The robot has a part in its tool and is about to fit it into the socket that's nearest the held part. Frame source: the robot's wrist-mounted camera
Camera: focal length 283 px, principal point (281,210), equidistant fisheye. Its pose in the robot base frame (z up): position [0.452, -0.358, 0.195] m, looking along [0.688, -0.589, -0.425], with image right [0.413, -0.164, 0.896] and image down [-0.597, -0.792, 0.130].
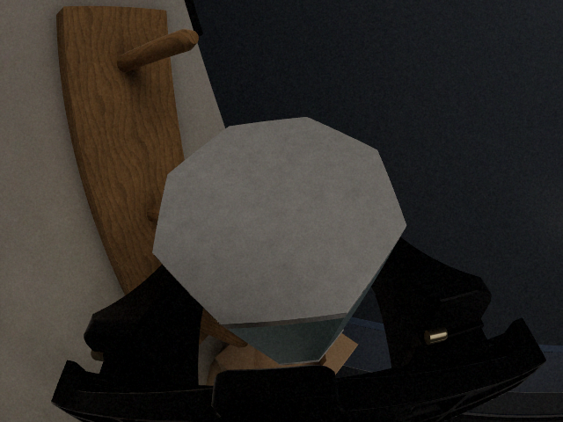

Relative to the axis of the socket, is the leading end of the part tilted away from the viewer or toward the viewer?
Away
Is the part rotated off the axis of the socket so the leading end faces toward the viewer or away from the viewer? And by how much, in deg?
14.8° away
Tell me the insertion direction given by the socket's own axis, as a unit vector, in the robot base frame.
[0.00, -0.98, -0.22]
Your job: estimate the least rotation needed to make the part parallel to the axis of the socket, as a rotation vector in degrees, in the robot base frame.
[0, 3, -15]
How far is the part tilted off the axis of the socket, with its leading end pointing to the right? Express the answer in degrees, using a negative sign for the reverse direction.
4.1
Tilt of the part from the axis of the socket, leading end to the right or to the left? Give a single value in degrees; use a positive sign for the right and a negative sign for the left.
4.1
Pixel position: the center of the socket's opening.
(289,350)
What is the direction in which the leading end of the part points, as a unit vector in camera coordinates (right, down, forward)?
[0.08, 0.56, 0.82]
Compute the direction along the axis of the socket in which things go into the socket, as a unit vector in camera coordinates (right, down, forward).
[-0.04, 0.74, 0.67]
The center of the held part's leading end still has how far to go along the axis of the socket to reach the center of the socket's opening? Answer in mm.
Unclear from this far: probably 73 to 107 mm. A closer look would help.
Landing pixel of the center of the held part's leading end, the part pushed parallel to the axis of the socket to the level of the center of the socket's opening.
(289,350)
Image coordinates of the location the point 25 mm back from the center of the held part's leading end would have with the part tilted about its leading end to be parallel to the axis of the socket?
(297,307)
